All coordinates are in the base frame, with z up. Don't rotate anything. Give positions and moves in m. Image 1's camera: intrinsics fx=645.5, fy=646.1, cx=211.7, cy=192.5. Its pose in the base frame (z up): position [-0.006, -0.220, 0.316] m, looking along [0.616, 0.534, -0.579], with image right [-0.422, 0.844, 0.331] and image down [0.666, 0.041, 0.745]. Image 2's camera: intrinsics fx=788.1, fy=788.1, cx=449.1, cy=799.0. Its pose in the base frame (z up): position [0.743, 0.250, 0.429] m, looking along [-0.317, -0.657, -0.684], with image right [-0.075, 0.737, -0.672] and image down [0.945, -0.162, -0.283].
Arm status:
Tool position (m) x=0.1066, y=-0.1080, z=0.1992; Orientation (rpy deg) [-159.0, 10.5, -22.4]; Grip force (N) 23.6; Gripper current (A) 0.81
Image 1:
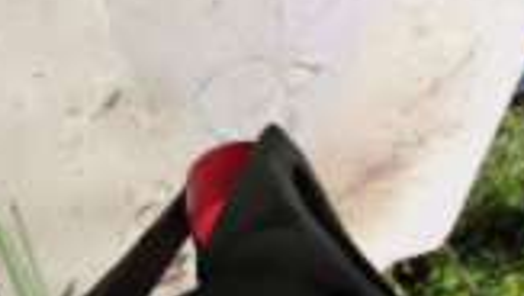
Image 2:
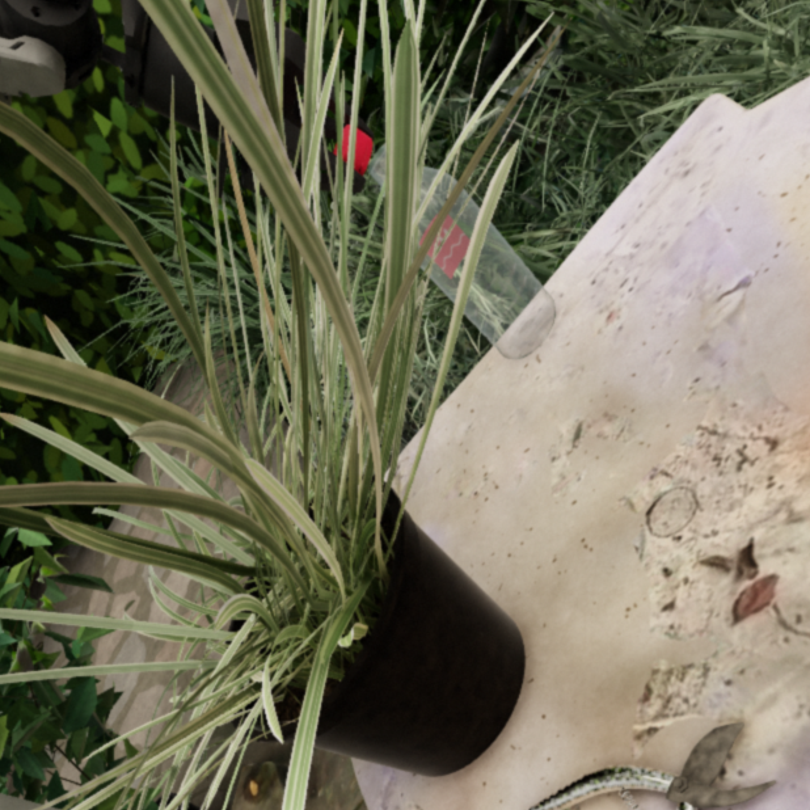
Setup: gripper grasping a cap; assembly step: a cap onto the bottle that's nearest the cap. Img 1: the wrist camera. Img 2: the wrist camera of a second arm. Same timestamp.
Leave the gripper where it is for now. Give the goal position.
x=0.1066, y=-0.1080, z=0.1992
